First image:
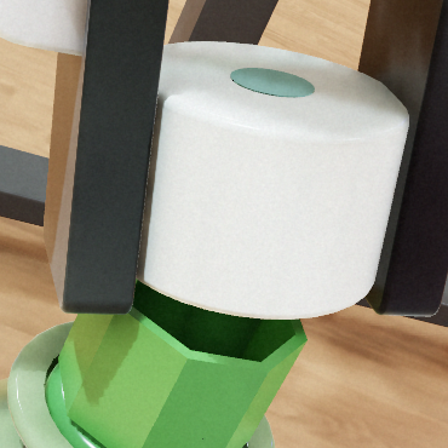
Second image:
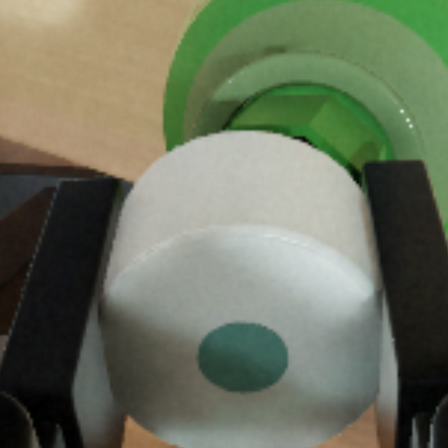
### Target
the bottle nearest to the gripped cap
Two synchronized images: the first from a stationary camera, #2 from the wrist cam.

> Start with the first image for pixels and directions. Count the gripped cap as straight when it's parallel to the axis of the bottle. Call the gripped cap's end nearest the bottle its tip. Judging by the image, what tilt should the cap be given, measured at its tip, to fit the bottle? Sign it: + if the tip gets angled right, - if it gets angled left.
-16.1°
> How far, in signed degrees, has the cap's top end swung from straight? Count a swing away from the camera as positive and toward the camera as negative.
+5.8°
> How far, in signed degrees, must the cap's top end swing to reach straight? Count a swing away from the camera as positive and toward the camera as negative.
-5.8°
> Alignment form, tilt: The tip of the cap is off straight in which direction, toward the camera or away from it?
The tip is off straight by 5.8° toward the camera.
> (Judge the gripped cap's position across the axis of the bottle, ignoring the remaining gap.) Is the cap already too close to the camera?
No
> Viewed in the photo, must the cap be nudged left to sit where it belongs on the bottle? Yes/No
Yes
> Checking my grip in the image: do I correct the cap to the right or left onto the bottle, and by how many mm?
Left, 2 mm
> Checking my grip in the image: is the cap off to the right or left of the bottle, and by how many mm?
Right, 2 mm
